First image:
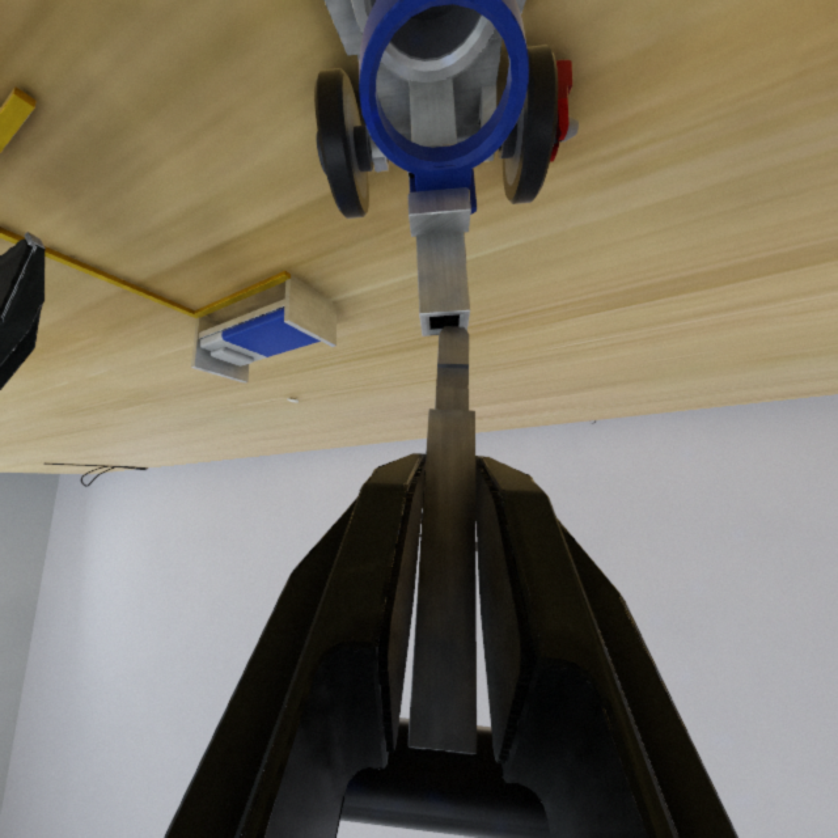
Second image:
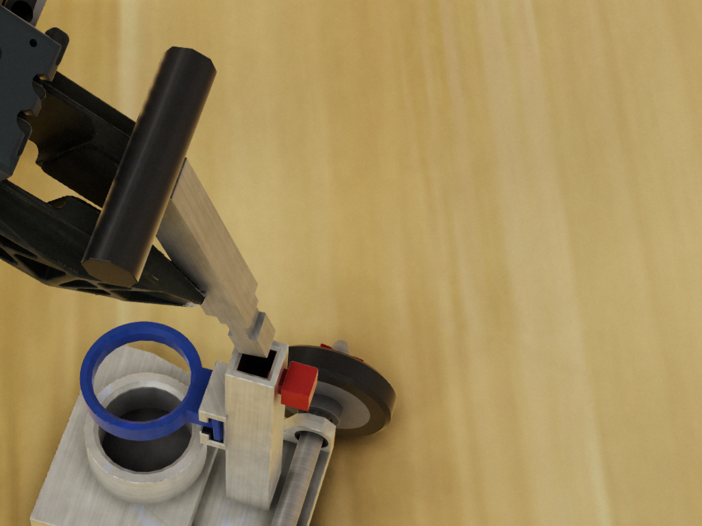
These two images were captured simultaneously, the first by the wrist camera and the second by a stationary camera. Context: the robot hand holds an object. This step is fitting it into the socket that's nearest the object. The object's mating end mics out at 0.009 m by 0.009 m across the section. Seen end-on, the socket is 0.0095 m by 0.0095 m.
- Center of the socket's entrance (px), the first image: (444, 324)
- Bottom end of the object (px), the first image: (453, 332)
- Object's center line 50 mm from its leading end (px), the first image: (449, 490)
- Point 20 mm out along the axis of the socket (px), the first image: (448, 385)
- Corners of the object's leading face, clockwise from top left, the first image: (442, 324), (466, 325), (464, 340), (442, 340)
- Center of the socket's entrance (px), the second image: (256, 359)
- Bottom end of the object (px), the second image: (260, 346)
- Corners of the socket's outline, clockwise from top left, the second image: (245, 339), (278, 348), (268, 378), (234, 369)
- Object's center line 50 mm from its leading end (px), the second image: (211, 266)
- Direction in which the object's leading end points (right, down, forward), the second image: [0.21, 0.47, 0.86]
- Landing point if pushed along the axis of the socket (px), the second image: (260, 351)
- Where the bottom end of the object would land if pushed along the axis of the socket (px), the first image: (453, 324)
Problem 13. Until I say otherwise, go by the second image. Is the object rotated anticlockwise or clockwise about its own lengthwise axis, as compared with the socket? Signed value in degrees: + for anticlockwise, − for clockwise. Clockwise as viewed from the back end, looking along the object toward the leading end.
-1
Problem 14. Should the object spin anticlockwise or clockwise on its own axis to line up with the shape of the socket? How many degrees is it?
Anticlockwise, 1 deg
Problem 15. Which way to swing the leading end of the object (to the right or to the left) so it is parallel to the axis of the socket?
Left
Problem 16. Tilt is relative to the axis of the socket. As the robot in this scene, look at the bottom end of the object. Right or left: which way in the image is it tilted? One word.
right
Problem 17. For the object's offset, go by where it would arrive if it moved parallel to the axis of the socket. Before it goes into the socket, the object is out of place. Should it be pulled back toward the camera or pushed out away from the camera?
Pulled back
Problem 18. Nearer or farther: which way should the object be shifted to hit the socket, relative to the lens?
Nearer
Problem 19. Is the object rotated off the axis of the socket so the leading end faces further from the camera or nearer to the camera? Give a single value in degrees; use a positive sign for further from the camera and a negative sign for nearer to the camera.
1
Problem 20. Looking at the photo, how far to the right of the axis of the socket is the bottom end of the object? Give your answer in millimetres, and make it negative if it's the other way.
0.9
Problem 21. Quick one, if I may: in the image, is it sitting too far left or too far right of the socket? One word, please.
right
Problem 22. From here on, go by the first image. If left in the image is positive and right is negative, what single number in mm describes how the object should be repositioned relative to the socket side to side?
+2.7 mm
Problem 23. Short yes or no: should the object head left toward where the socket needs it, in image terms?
Yes
